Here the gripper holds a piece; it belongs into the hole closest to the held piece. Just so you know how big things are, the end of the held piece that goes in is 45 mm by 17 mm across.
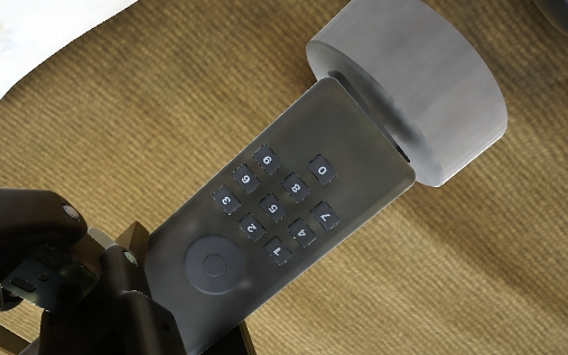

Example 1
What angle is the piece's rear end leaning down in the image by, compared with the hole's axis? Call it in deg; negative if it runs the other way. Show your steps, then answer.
Leading end at [371, 125]
50 mm back along its center line: [256, 224]
If it were straight, that would be at [257, 225]
The difference has a component of 1.9 px up in the image
At about 2.84 px/mm, that's 1.9 / 2.84 = 0.7 mm
Its rear end leans asin(0.7 / 50) = 1° that way, so its leading end points down in the image
Final answer: -1

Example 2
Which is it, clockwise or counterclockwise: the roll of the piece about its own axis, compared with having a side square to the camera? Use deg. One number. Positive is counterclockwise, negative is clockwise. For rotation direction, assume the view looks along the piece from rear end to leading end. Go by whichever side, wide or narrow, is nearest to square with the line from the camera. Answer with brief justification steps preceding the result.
Across its leading end, its midline runs from [329, 75] to [413, 175]
Square to the camera, that would run from [328, 77] to [416, 175]
So it's rolled about 7° clockwise
Final answer: -7

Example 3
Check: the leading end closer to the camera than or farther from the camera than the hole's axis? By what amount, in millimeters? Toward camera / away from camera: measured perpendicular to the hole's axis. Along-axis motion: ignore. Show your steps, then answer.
Leading end at [371, 125], hole at [368, 117]
Gap along the axis ≈ 6.8 mm
Pushed straight in, it lands at [388, 110]
Its miss has a component of 18.9 px closer to the camera
Scale that way ≈ 0.73 px/mm
Offset = 18.9 / 0.73 = 25.9 mm
Final answer: closer, 25.9 mm

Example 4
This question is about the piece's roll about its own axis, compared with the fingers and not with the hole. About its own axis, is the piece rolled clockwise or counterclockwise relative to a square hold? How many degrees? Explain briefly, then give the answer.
Across its leading end, its midline runs from [329, 75] to [413, 175]
Square in the fingers, that would run from [332, 74] to [407, 172]
So it's rolled about 13° counterclockwise
Final answer: counterclockwise, 13°

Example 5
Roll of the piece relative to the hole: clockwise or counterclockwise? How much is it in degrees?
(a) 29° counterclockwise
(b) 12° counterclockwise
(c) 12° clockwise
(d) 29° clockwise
b

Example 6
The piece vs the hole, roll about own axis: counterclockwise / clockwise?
counterclockwise
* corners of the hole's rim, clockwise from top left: [325, 71], [340, 70], [413, 164], [392, 156]
